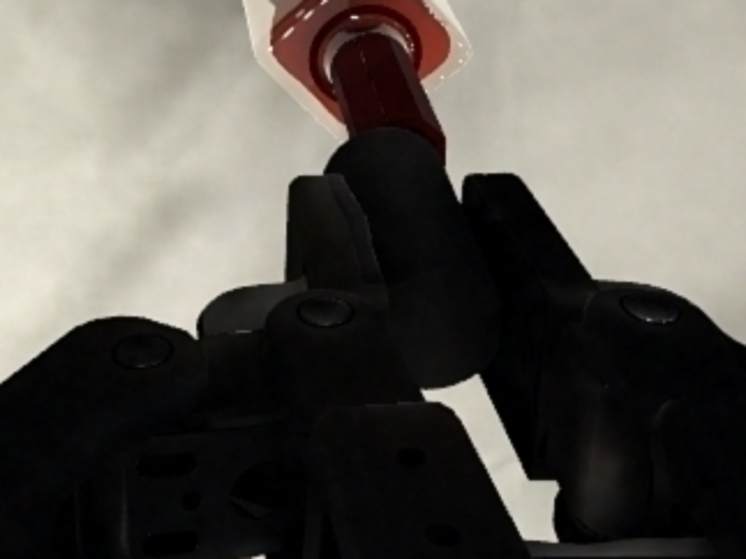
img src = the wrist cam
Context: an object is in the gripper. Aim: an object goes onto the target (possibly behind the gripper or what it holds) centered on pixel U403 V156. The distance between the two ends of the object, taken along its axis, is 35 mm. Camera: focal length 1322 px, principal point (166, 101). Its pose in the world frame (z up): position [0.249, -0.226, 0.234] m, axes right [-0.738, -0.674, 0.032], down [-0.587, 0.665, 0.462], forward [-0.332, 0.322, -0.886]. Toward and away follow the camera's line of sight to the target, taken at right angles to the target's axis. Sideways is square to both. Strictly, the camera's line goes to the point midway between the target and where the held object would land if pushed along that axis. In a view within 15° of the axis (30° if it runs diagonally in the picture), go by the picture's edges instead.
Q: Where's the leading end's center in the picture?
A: (382, 180)

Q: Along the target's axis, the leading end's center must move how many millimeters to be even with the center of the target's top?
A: 4.3 mm

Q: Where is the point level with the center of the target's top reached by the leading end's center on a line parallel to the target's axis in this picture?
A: (377, 164)

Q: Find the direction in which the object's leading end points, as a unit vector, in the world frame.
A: [-0.02, 0.00, -1.00]

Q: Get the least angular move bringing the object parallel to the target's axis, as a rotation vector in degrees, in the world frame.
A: [0, -1, 0]

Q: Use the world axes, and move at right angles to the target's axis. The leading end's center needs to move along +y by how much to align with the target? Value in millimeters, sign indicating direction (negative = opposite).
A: -3.4
